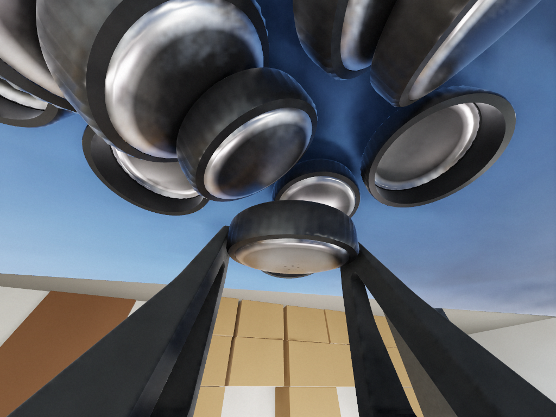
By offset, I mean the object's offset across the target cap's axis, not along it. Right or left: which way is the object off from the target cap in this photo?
It's off to the left.
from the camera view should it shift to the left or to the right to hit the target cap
to the right
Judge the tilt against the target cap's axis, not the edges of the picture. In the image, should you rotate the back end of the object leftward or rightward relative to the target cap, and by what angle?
Rightward, 5°
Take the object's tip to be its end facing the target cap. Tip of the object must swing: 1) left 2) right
1
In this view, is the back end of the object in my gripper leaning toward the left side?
Yes
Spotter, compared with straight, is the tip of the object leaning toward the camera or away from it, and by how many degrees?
Toward the camera, 13°
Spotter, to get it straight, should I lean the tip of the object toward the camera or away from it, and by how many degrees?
Away from the camera, 13°
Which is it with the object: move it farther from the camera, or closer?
Move it farther from the camera, 14.6 mm.
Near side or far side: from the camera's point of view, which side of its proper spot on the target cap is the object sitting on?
Near side
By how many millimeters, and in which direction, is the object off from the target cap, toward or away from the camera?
14.6 mm toward the camera
